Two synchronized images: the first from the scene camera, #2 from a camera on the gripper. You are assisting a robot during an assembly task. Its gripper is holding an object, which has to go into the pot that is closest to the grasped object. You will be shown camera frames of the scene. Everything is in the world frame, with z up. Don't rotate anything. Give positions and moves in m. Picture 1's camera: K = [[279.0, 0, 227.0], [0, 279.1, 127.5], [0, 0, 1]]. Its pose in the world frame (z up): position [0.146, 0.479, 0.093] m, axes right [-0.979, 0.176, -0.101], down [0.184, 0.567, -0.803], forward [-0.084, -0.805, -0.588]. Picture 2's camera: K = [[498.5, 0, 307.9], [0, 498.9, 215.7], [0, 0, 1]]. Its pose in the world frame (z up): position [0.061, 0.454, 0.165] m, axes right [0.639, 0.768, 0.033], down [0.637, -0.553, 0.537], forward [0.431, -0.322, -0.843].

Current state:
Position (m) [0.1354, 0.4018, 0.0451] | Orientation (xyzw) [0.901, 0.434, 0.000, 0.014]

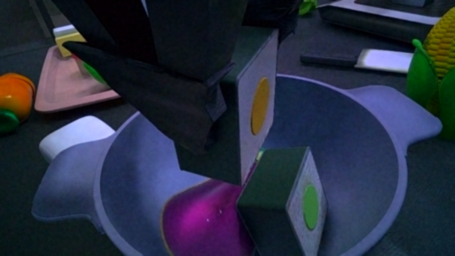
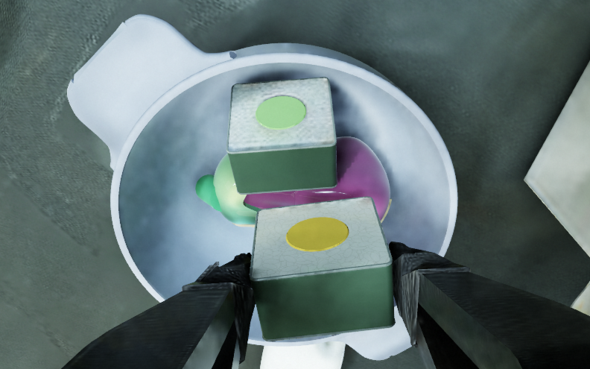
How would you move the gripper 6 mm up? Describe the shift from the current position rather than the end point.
[0.0000, 0.0000, 0.0060]
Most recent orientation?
[0.901, 0.434, 0.000, 0.014]
